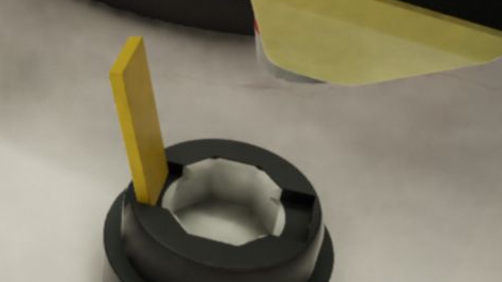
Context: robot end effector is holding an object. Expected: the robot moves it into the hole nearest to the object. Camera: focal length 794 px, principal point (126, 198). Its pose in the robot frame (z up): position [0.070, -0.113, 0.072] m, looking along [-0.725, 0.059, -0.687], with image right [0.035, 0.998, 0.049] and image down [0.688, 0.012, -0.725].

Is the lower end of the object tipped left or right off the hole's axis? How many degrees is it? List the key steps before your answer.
Lower end at (318, 51)
10 mm back along its center line: (317, 1)
If it were straight, that would be at (331, 1)
The difference has a component of 13.7 px left
At about 5.89 px/mm, that's 13.7 / 5.89 = 2.3 mm
Its rear end leans asin(2.3 / 10) = 13° that way, so its lower end points right
Answer: right, 13°
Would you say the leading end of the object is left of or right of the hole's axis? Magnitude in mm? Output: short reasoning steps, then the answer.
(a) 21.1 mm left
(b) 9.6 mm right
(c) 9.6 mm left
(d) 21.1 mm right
Lower end at (318, 51), hole at (234, 200)
Gap along the axis ≈ 38.6 mm
Pushed straight in, it lands at (279, 204)
Its miss has a component of 45.5 px right
Scale that way ≈ 4.72 px/mm
Offset = 45.5 / 4.72 = 9.6 mm
Answer: b
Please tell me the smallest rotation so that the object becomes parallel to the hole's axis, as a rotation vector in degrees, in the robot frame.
[-13, 3, 0]
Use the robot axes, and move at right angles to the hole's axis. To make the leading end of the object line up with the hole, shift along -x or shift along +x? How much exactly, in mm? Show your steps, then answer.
Move right ≈ -9.7 mm, along [0.30, 0.95, 0.00]
Move farther from the camera ≈ -1.6 mm, along [-0.95, 0.30, 0.00]
x: -9.7 × 0.3 + -1.6 × -0.95 = -1.4 mm
Answer: -x, 1.4 mm
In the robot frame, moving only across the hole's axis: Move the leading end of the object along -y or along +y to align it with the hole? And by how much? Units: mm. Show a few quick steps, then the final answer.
Move right ≈ -9.7 mm, along [0.30, 0.95, 0.00]
Move farther from the camera ≈ -1.6 mm, along [-0.95, 0.30, 0.00]
y: -9.7 × 0.95 + -1.6 × 0.3 = -9.7 mm
Answer: -y, 9.7 mm
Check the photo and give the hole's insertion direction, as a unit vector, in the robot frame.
[0.00, 0.00, -1.00]
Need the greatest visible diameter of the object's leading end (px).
125 px
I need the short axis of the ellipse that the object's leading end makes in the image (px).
64 px
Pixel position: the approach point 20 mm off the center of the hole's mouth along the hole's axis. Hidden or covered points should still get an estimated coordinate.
(248, 126)
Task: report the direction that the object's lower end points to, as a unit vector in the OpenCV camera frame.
[0.18, 0.75, 0.64]
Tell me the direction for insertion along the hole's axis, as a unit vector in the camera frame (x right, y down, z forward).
[-0.05, 0.73, 0.69]
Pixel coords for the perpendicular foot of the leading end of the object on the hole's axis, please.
(264, 46)
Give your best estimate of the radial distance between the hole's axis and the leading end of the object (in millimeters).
9.8 mm
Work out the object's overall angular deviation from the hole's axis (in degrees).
13°
